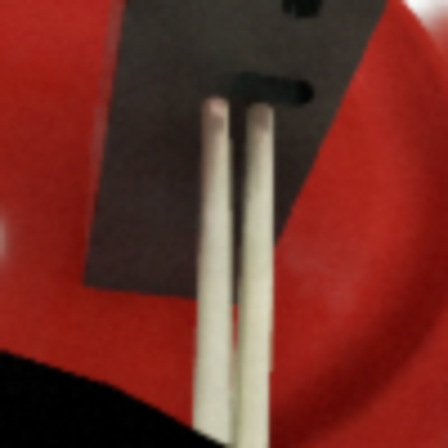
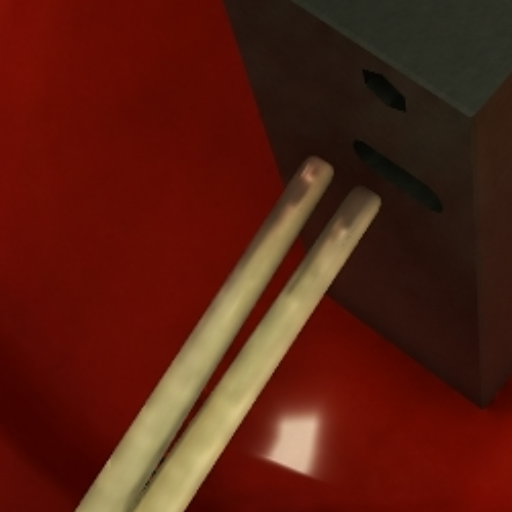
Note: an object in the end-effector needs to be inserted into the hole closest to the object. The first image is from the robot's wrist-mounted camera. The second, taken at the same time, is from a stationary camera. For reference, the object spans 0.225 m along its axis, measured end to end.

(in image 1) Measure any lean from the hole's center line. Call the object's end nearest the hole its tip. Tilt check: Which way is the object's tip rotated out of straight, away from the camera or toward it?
The tip is rotated 18° toward the camera.
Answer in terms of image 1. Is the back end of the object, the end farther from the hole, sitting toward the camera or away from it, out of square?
Away from it
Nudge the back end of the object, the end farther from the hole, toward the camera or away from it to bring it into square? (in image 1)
Toward the camera
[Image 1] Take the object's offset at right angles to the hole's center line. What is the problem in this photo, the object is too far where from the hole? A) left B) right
A
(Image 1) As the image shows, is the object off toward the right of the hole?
No
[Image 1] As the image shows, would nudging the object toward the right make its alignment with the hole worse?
No
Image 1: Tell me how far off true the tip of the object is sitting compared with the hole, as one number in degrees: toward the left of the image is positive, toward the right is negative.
-2°
